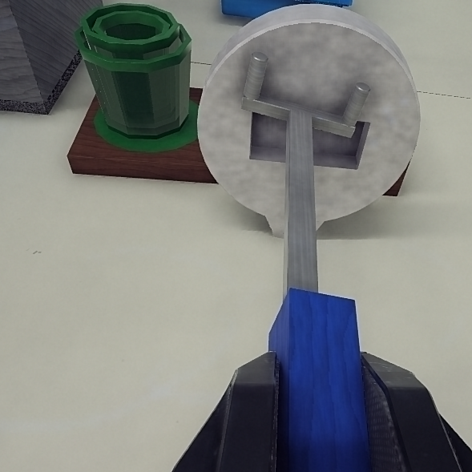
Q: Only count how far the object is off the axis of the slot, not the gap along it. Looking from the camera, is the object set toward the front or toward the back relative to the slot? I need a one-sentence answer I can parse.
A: It is set toward the front.
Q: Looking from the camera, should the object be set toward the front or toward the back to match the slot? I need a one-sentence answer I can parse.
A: It should be set toward the back.
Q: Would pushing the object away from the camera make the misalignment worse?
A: No
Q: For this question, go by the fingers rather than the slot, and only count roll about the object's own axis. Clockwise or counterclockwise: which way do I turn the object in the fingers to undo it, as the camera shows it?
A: counterclockwise
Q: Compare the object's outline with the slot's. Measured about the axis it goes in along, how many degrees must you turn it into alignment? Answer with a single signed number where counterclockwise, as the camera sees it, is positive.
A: +10 degrees
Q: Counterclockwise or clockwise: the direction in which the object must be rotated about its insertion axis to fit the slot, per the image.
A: counterclockwise
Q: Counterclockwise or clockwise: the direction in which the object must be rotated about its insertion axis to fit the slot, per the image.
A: counterclockwise
